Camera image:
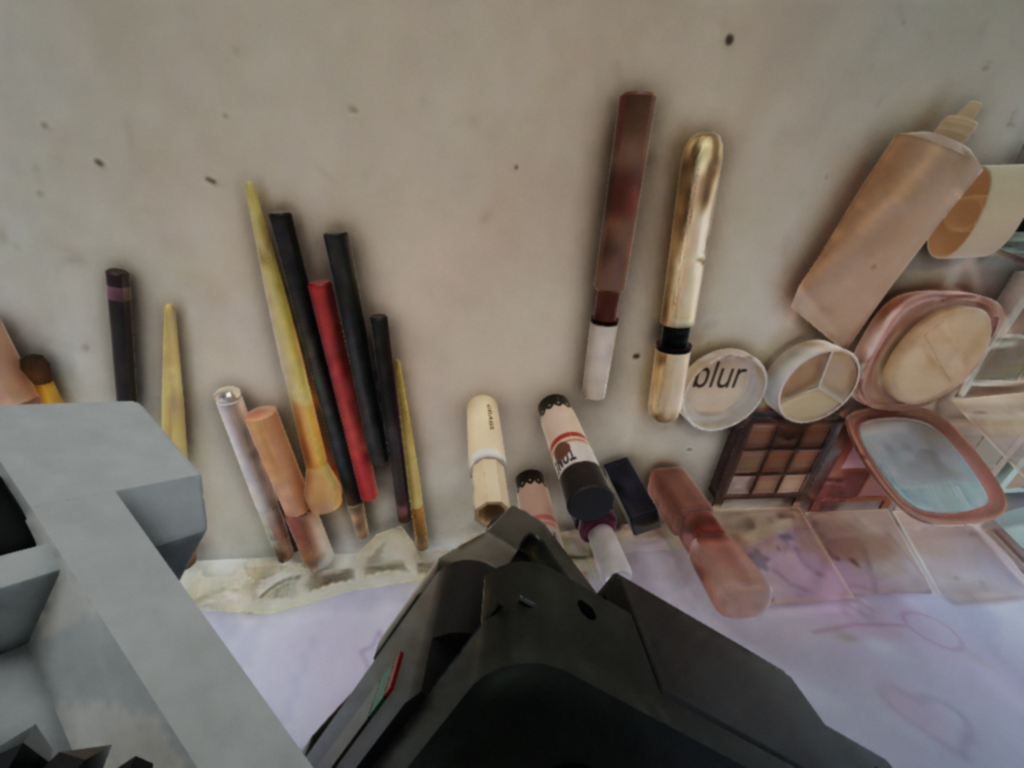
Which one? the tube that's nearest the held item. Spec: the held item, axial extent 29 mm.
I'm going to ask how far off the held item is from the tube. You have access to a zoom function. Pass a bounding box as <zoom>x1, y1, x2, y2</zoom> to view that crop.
<zoom>440, 450, 570, 580</zoom>
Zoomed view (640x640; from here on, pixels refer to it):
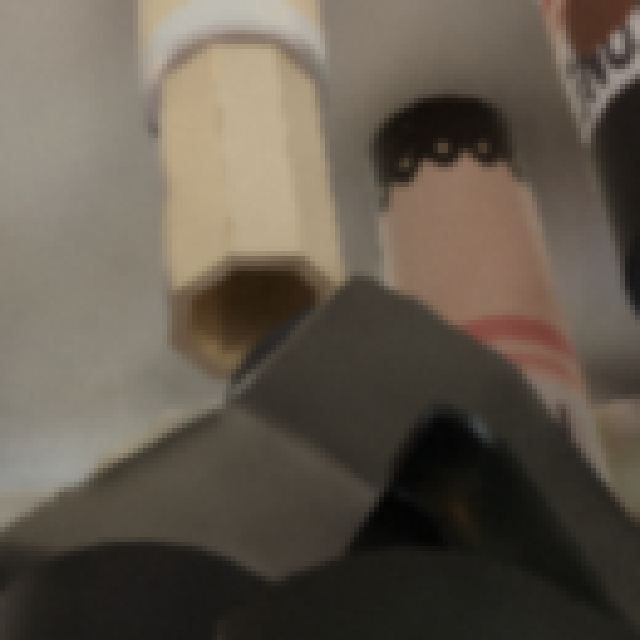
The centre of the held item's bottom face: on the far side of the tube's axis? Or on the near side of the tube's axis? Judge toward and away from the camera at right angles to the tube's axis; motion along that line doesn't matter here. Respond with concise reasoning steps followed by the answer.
Leading end at [338, 381], tube at [258, 318]
Gap along the axis ≈ 4.6 mm
Pushed straight on, it lands at [331, 335]
Its miss has a component of 27.1 px to the far side
Scale that way ≈ 9.32 px/mm
Offset = 27.1 / 9.32 = 2.9 mm
So: Far side
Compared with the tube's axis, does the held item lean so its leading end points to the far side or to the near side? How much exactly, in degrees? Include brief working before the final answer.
If it were straight, the held item would be seen about 48° from end-on
It's seen about 48° from end-on
Its back end leans 48 - 48 = 0°
So: 0°
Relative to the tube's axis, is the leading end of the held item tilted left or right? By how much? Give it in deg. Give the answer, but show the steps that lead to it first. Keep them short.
Leading end at [338, 381]
10 mm back along its center line: [381, 480]
If it were straight, that would be at [352, 488]
The difference has a component of 29.3 px right
At about 13.86 px/mm, that's 29.3 / 13.86 = 2.1 mm
Its back end leans asin(2.1 / 10) = 12° that way, so its leading end points left
So: 12° left
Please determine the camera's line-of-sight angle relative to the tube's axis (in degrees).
46
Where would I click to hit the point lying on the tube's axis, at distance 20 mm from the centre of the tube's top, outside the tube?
[278, 535]
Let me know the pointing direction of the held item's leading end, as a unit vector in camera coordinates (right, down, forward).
[-0.32, -0.42, 0.85]
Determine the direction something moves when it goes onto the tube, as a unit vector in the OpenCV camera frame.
[-0.11, -0.47, 0.88]
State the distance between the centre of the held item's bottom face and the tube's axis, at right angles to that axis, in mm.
6.3
